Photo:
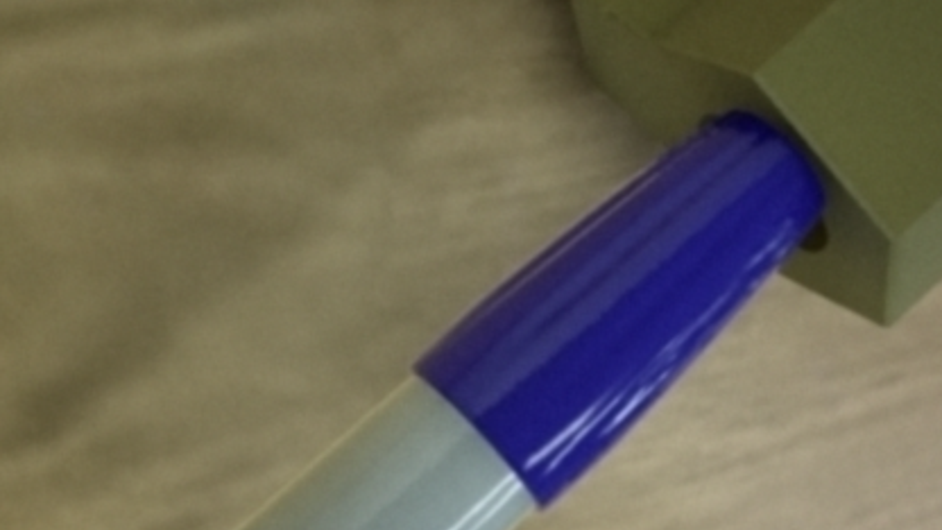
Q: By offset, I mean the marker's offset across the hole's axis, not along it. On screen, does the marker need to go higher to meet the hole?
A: No
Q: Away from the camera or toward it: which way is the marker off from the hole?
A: toward
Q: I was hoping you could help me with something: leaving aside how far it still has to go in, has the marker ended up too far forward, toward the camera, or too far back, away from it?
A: forward
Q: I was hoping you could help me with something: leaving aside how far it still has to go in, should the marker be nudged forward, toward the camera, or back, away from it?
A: back
